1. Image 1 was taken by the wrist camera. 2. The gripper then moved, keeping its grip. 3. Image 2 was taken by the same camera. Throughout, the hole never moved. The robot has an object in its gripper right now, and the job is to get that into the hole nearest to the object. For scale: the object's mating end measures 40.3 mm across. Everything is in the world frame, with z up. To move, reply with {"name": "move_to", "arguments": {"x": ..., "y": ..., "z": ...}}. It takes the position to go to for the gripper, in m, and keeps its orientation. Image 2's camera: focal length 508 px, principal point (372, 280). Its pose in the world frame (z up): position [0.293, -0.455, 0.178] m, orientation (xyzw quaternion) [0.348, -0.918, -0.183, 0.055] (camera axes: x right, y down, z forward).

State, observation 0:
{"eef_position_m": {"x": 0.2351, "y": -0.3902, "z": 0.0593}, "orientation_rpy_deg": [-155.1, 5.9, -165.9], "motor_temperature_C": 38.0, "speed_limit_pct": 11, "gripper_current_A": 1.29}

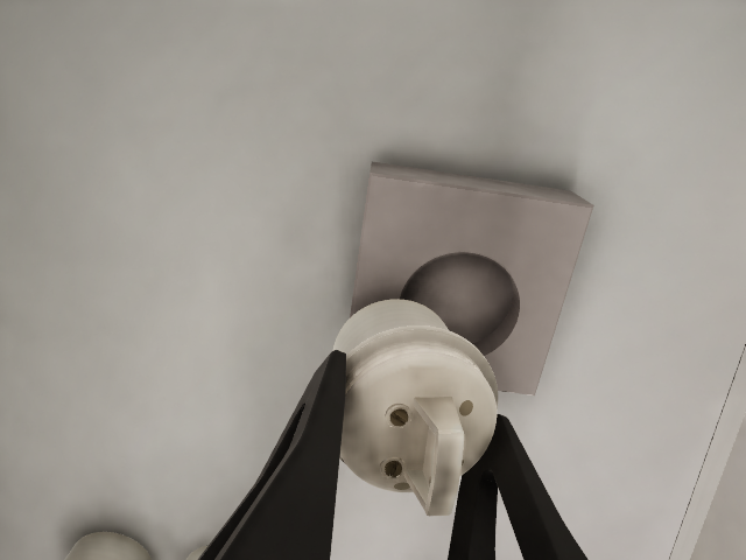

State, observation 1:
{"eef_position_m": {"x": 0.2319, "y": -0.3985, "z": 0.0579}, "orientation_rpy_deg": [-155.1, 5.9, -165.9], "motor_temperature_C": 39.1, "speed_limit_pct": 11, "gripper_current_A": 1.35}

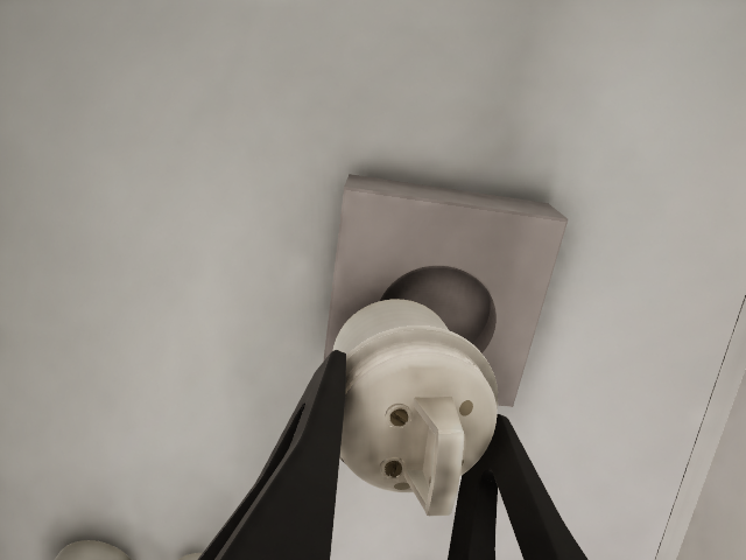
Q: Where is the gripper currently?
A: {"x": 0.2319, "y": -0.3985, "z": 0.0579}

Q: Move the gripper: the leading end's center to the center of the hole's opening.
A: {"name": "move_to", "arguments": {"x": 0.2261, "y": -0.4142, "z": 0.0499}}

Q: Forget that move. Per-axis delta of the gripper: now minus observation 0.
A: {"x": -0.0032, "y": -0.0083, "z": -0.0014}

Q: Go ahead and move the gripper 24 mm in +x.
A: {"name": "move_to", "arguments": {"x": 0.2559, "y": -0.3985, "z": 0.0579}}
